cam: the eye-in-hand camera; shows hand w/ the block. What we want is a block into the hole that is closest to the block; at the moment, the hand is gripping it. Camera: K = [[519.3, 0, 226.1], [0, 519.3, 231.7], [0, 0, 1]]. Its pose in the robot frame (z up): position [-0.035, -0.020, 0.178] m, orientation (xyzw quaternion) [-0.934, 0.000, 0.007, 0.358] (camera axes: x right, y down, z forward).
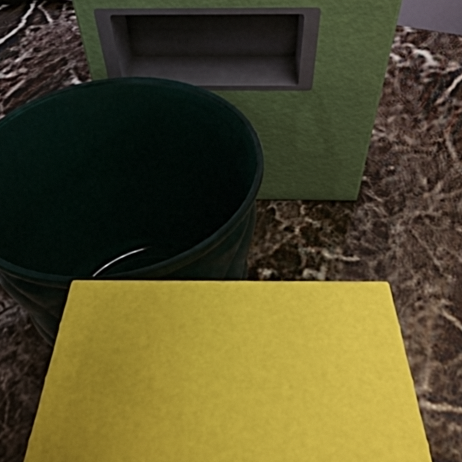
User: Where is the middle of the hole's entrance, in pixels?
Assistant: x=208, y=51

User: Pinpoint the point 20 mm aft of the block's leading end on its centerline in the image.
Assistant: x=228, y=394

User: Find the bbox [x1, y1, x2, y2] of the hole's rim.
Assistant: [109, 13, 304, 85]

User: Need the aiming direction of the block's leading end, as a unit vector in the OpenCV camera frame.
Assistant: [0.01, -0.74, 0.67]

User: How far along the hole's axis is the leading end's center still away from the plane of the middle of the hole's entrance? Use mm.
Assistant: 119 mm

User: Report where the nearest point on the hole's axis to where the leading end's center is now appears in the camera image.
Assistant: x=174, y=310

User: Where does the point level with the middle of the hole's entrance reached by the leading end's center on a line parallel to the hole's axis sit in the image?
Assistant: x=241, y=52

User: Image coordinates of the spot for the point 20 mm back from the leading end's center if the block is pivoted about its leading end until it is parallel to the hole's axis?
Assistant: x=226, y=394

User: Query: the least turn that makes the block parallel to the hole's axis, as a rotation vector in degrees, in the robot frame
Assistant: [0, 0, -2]

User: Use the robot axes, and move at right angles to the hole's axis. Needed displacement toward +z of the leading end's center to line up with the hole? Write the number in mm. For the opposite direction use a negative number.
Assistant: 0

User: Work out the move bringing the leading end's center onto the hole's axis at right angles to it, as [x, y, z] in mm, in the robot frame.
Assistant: [-12.9, 0.5, 0.2]

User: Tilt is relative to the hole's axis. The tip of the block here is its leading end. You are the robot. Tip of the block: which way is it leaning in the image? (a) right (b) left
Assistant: b

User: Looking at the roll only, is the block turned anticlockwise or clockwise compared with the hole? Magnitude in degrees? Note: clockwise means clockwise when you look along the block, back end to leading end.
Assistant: clockwise, 1°
